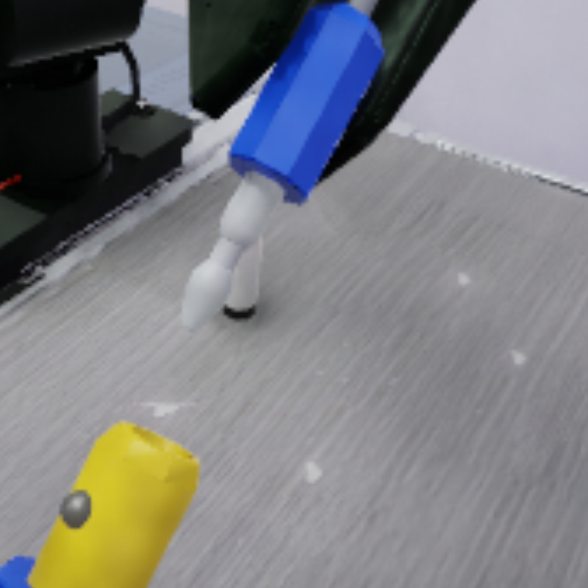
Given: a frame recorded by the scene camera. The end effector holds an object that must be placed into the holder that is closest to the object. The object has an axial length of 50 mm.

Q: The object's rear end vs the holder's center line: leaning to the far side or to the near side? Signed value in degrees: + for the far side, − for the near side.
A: 0
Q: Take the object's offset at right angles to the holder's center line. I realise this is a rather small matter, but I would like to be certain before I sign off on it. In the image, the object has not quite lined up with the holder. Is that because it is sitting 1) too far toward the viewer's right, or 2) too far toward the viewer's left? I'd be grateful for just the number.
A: 2
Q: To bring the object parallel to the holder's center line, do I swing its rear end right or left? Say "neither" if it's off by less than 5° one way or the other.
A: neither
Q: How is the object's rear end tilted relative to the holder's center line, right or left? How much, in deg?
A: 1° right
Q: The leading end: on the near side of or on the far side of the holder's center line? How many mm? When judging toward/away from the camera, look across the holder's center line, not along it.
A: Can't tell exactly from this view: probably between 8.0 mm to the near side and 7.0 mm to the far side. A closer look or another angle would help.
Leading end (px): [186, 329]
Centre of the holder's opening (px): [159, 442]
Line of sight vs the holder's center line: 84°
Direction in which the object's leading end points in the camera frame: [-0.47, 0.88, 0.02]
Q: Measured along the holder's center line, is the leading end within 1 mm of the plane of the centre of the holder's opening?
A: No
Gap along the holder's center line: 11.4 mm
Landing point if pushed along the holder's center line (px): [136, 429]
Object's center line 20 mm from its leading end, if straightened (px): [276, 153]
